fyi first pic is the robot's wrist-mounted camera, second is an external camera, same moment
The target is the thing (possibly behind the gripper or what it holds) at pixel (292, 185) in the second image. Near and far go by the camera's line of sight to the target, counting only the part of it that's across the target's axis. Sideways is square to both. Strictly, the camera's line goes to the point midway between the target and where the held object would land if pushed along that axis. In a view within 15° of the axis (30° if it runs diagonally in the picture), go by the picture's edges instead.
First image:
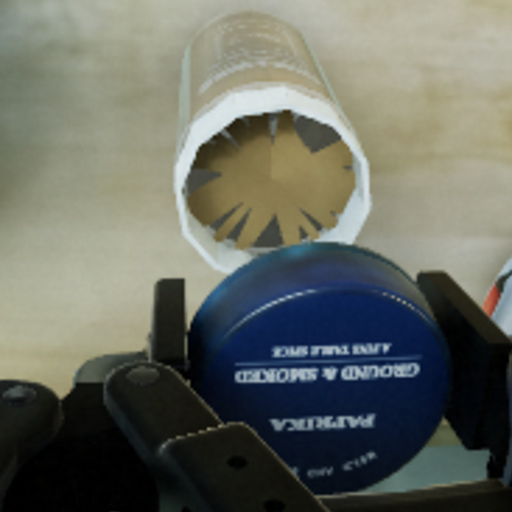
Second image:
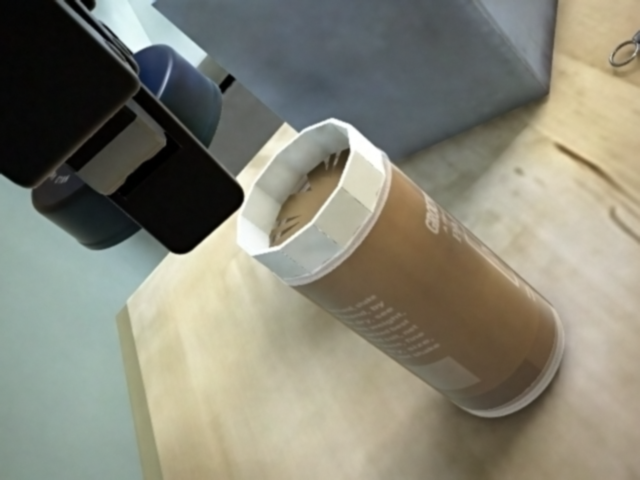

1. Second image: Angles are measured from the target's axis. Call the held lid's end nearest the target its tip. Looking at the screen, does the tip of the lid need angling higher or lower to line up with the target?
Higher

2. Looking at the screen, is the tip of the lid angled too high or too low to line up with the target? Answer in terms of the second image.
Too low

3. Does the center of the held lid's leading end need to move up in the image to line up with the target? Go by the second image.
Yes

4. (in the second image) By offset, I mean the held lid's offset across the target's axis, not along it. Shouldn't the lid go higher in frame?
Yes

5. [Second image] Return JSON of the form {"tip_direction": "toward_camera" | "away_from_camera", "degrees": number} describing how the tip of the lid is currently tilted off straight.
{"tip_direction": "away_from_camera", "degrees": 3}

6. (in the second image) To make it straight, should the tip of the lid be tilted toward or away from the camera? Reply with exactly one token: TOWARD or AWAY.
TOWARD
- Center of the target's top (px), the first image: (274, 198)
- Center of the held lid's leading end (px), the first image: (310, 357)
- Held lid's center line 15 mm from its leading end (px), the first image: (324, 402)
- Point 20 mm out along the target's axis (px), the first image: (283, 239)
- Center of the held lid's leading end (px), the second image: (148, 163)
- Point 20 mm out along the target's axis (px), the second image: (239, 141)
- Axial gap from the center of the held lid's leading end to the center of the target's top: 36.4 mm
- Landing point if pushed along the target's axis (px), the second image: (253, 241)
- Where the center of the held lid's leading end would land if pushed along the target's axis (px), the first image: (291, 267)

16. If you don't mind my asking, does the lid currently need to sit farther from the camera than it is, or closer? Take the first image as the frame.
closer

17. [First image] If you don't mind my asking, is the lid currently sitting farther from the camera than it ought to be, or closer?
farther

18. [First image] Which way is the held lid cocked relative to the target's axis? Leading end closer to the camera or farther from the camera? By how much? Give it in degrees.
Farther, 1°
